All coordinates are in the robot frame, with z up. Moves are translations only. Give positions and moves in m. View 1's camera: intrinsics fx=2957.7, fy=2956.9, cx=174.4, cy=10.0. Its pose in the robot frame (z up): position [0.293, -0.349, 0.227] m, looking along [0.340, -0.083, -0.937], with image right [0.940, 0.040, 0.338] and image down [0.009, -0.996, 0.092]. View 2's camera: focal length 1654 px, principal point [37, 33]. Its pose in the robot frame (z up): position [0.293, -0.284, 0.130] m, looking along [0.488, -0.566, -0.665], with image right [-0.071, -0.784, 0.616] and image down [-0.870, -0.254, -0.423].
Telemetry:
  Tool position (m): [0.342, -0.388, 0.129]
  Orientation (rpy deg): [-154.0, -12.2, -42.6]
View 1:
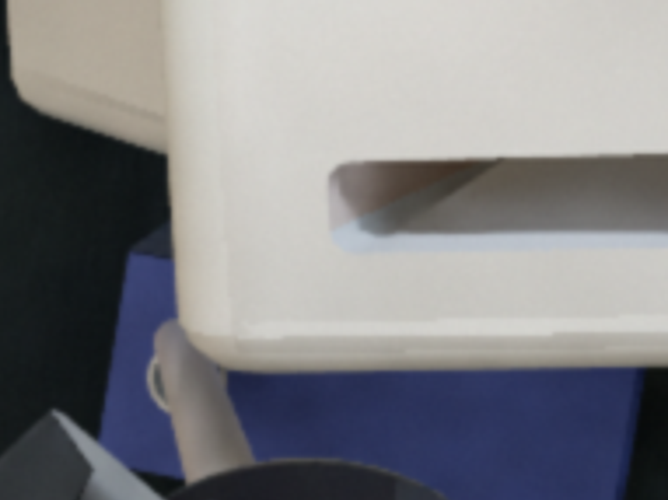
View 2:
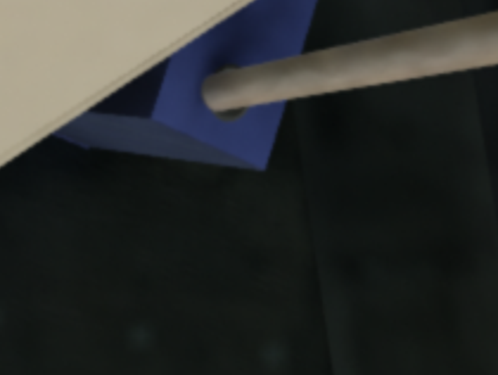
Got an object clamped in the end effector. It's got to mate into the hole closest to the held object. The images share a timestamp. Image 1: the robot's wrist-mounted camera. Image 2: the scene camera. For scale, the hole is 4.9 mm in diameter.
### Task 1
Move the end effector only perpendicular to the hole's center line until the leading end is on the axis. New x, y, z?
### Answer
[0.343, -0.391, 0.129]
